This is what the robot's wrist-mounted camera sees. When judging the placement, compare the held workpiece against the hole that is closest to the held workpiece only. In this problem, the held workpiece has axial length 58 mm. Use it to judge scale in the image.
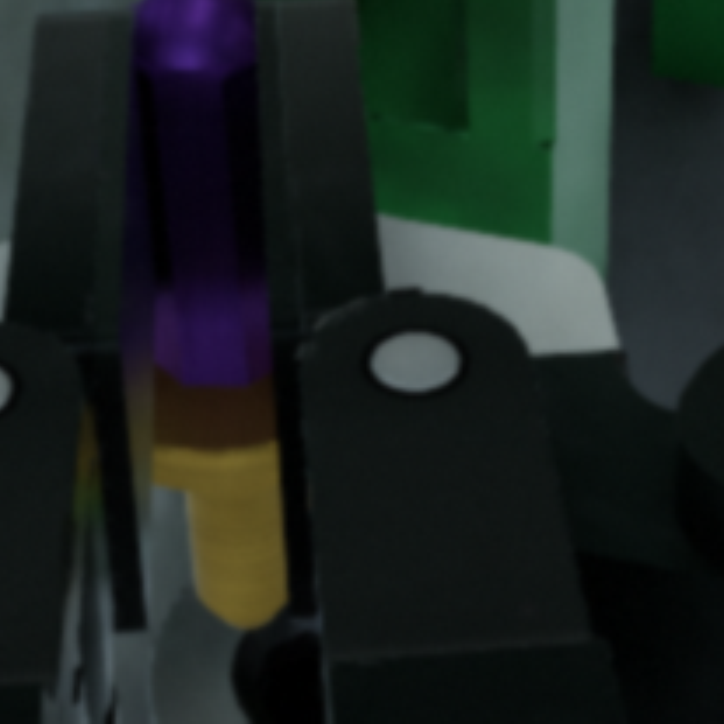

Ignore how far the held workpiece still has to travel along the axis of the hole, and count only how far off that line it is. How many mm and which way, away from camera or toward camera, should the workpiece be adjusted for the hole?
1.6 mm toward the camera.
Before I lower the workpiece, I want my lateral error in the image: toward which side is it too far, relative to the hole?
The left.
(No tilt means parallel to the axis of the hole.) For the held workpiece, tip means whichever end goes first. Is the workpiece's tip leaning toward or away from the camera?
It's leaning toward the camera.
